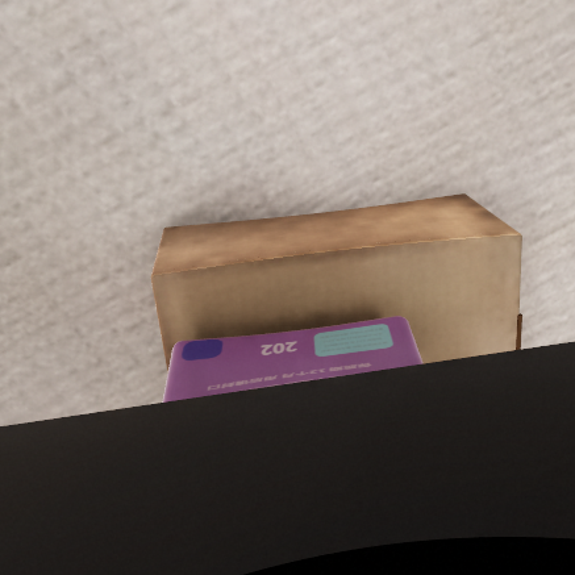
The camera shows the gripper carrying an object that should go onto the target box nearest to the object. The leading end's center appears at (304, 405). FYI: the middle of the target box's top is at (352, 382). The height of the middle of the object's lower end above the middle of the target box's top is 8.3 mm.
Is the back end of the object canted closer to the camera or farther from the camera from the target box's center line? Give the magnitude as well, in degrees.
4° farther
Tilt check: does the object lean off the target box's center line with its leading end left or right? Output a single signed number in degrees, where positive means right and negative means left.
4
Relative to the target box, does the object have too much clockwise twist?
No.
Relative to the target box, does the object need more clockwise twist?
Yes.
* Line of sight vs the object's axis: 36°
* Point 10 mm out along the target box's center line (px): (357, 398)
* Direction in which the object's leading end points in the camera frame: [-0.08, -0.42, 0.91]
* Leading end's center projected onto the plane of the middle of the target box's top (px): (301, 392)
